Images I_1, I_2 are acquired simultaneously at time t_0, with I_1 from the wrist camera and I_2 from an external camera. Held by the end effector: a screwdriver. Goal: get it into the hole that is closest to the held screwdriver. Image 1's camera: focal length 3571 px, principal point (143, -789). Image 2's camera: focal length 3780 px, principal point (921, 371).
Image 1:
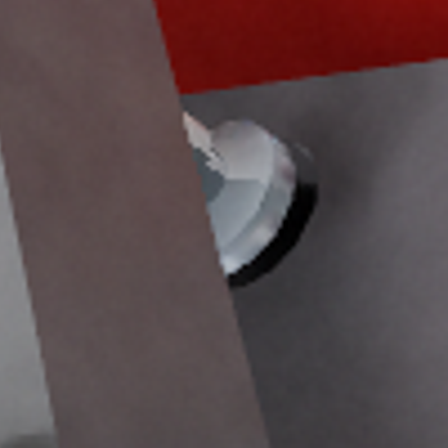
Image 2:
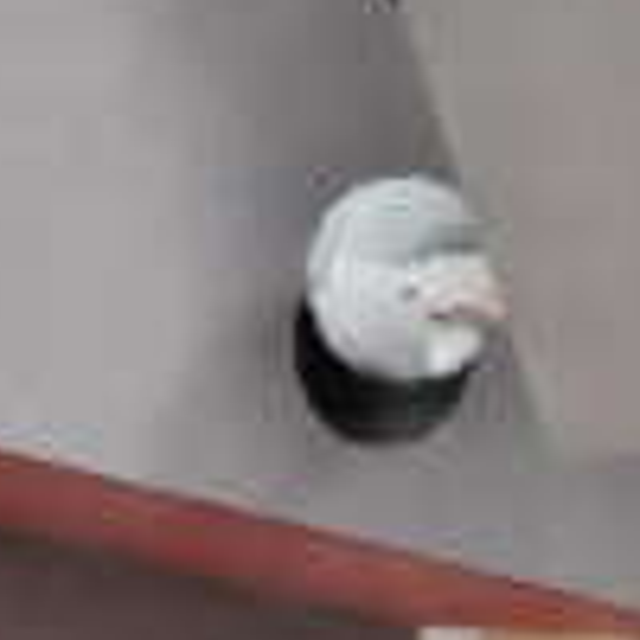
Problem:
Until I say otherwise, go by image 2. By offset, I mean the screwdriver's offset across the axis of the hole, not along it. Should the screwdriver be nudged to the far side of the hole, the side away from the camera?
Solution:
Yes
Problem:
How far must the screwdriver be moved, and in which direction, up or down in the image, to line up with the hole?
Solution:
2.2 mm down
